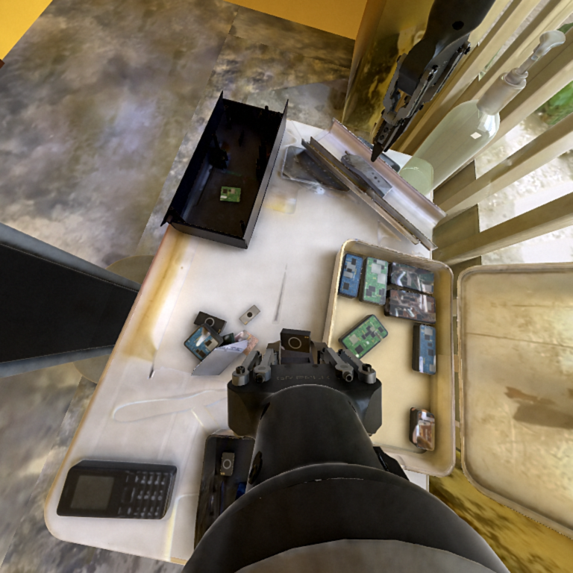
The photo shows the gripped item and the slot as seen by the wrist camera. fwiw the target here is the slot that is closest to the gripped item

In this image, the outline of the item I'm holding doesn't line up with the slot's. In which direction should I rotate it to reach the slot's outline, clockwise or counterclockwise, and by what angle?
Counterclockwise, 19°.

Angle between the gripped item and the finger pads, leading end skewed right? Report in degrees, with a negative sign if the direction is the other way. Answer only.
+2

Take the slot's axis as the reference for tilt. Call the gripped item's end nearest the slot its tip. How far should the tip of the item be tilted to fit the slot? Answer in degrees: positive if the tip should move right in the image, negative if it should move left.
-5°

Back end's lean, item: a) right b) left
b

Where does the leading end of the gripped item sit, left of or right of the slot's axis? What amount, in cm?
right, 0.02 cm

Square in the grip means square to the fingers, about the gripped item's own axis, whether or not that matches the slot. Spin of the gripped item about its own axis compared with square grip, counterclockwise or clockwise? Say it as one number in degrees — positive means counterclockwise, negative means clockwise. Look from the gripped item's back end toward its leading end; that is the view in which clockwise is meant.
-16

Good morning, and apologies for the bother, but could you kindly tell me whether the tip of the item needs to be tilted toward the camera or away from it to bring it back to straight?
Toward

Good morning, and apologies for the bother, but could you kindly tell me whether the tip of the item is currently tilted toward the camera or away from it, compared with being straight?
Away

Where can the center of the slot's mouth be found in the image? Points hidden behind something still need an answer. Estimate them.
x=295, y=360

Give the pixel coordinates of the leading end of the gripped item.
x=296, y=348

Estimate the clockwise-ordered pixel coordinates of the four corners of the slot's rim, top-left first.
x=280, y=357, x=308, y=357, x=310, y=362, x=280, y=362

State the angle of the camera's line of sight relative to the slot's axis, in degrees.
57 degrees

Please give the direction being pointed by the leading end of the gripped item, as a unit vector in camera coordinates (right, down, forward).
[0.05, 0.95, 0.32]

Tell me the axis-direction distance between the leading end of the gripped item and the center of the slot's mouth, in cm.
1.60 cm

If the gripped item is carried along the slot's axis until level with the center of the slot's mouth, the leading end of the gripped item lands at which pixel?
x=295, y=360
